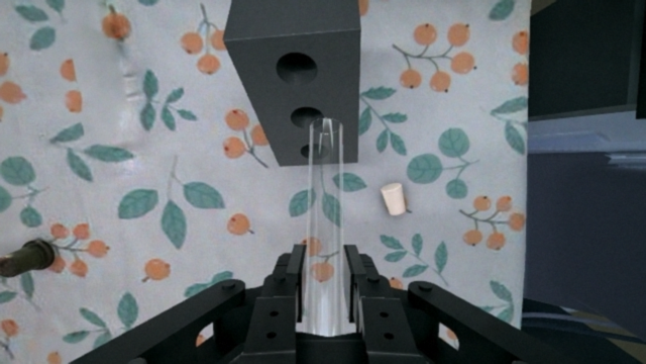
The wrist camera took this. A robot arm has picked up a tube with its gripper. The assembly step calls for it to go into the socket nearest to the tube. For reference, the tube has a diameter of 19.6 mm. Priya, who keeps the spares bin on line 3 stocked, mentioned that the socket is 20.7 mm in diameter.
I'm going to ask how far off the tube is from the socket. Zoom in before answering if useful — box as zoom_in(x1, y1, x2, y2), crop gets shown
zoom_in(220, 50, 420, 250)
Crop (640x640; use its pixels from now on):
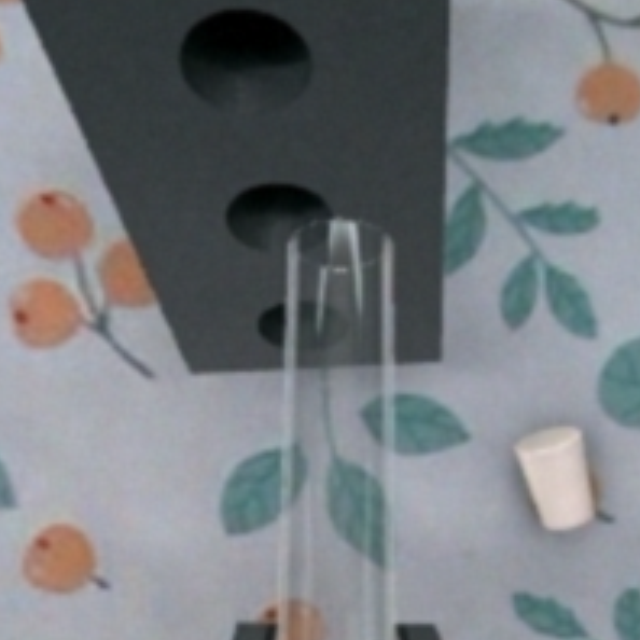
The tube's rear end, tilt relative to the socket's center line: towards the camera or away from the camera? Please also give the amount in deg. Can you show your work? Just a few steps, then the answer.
If it were straight, the tube would be seen about 52° from end-on
It's seen about 61° from end-on
Its rear end leans 61 - 52 = 9° away from the camera, so its leading end points towards the camera
Final answer: 9° away
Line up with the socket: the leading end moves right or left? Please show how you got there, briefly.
Leading end at [340, 244], socket at [279, 220]
Gap along the axis ≈ 4.5 mm
Pushed straight in, it lands at [340, 226]
Its miss has a component of 60.4 px right
Scale that way ≈ 5.21 px/mm
Offset = 60.4 / 5.21 = 11.6 mm
Final answer: left
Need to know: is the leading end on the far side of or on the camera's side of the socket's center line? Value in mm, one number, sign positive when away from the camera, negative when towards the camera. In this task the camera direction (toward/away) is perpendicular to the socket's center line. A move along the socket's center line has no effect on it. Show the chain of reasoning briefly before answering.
Leading end at [340, 244], socket at [279, 220]
Gap along the axis ≈ 4.5 mm
Pushed straight in, it lands at [340, 226]
Its miss has a component of 4.5 px away from the camera
Scale that way ≈ 3.38 px/mm
Offset = 4.5 / 3.38 = 1.3 mm
Final answer: 1.3
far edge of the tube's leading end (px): [338, 268]
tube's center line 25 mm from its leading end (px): [338, 367]
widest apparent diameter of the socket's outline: 108 px
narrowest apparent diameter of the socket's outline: 70 px
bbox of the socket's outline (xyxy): [225, 183, 333, 254]
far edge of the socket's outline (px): [280, 254]
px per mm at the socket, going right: 5.2
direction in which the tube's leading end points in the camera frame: [0.01, -0.95, 0.31]
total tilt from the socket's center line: 9°
